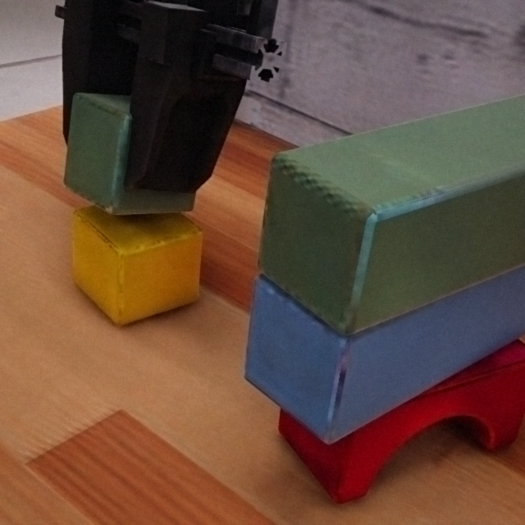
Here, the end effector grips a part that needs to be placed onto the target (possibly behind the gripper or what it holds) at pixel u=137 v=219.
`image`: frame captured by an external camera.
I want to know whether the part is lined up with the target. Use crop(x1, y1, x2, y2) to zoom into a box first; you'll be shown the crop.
crop(0, 100, 250, 350)
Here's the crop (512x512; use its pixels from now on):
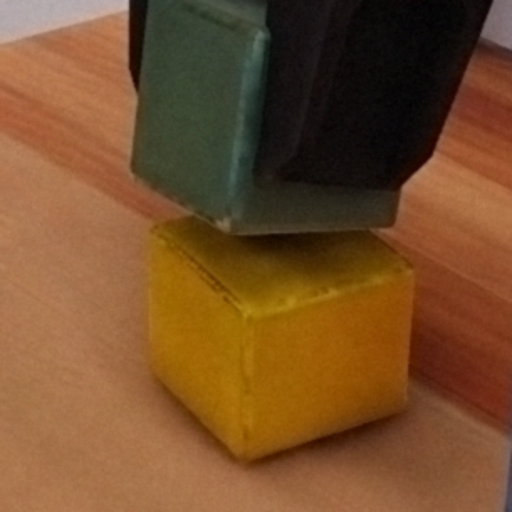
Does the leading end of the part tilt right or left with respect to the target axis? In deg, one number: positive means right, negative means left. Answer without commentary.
-6
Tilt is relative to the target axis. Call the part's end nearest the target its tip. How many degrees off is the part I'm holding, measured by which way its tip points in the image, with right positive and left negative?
-6°
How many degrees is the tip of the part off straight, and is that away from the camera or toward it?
13°, toward the camera
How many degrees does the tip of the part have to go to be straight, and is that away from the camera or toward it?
13°, away from the camera
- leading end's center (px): (262,205)
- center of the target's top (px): (282,244)
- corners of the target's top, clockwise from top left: (144,222), (313,181), (420,266), (246,314)
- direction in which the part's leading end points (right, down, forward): [-0.18, 0.94, 0.29]
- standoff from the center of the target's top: 6.3 mm
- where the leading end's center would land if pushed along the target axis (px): (261,242)
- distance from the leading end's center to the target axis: 3.1 mm
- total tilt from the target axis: 15°
